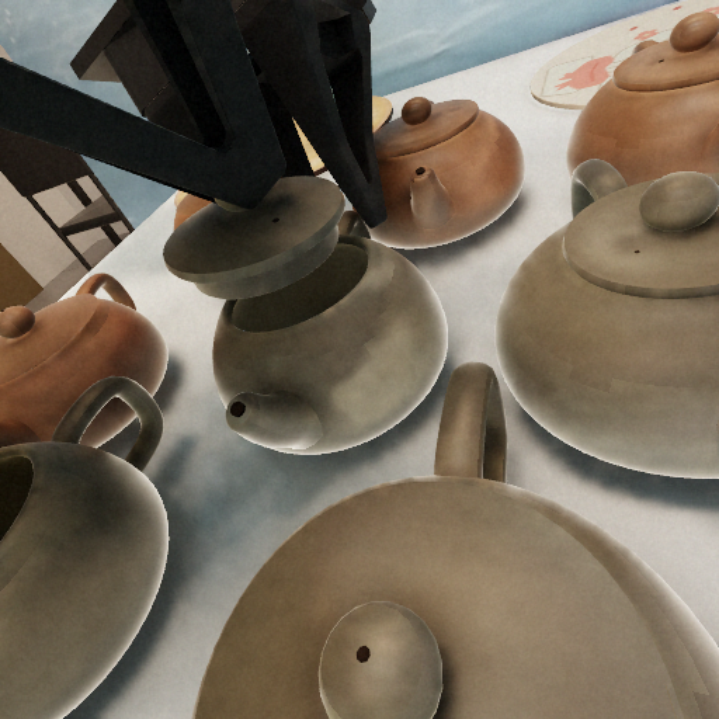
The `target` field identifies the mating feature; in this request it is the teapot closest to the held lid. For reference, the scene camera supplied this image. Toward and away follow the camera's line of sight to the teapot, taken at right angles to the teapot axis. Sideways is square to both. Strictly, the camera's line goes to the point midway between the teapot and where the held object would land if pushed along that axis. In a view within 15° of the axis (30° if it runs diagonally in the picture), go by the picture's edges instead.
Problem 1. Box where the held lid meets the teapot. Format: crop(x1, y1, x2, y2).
crop(180, 140, 440, 400)
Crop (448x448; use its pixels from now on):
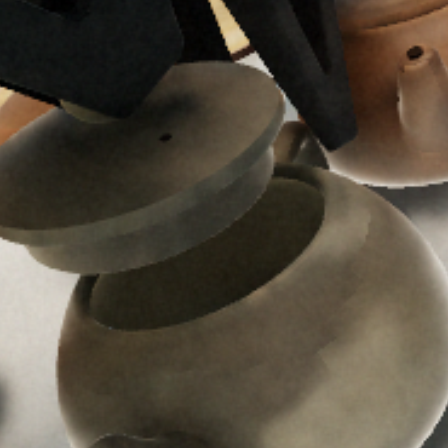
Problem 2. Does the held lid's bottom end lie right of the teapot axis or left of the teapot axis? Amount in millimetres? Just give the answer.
Left, 4.2 mm
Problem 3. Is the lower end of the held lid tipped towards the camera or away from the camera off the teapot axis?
Away
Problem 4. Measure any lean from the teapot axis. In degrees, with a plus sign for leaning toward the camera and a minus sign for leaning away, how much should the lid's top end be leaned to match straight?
-4°
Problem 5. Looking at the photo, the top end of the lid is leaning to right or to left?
right
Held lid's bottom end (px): (149, 195)
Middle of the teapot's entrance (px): (202, 241)
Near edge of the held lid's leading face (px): (179, 255)
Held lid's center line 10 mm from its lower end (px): (126, 140)
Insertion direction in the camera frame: [0.34, 0.71, 0.62]
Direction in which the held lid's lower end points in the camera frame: [0.24, 0.71, 0.66]
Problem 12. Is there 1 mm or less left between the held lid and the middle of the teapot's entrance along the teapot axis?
No
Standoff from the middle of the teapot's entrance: 11.4 mm
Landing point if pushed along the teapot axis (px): (180, 250)
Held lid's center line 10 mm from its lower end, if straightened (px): (120, 141)
